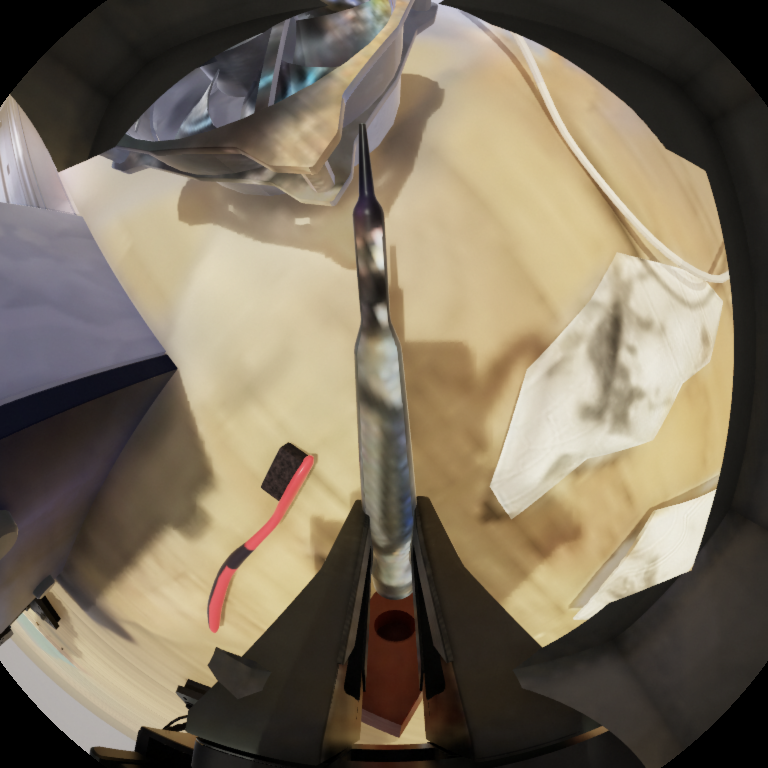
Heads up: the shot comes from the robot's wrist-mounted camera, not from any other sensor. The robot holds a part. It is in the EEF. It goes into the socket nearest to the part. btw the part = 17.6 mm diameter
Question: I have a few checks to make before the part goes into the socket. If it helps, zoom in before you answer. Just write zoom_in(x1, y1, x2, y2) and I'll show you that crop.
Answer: zoom_in(270, 410, 550, 690)
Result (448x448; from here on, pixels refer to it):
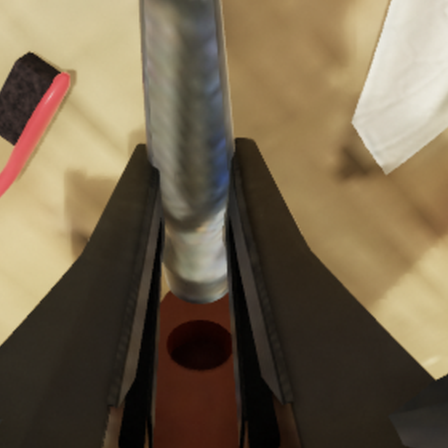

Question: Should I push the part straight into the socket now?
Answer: Not yet. Swing the part's back end 3.1° right and 12.0° to the far side, pivoting on its leading end. Shift the part 0.7 mm right and 3.4 mm to the far side. Then push it straight in.

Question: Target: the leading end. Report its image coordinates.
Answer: (200, 275)

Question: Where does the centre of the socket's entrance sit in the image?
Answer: (200, 344)

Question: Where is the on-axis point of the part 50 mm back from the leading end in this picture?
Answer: (189, 136)

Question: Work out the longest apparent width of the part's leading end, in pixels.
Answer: 70 px

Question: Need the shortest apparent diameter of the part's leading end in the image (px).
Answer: 56 px

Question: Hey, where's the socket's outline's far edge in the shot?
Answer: (201, 319)

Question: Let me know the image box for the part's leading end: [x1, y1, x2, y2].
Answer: [165, 247, 235, 304]

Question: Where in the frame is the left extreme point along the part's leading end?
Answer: (165, 274)

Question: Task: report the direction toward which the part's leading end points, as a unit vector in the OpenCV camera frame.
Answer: [0.06, 0.91, 0.42]

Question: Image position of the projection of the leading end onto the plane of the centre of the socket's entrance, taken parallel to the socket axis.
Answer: (197, 353)

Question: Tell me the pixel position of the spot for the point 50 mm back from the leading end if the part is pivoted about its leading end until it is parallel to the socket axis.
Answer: (205, 103)
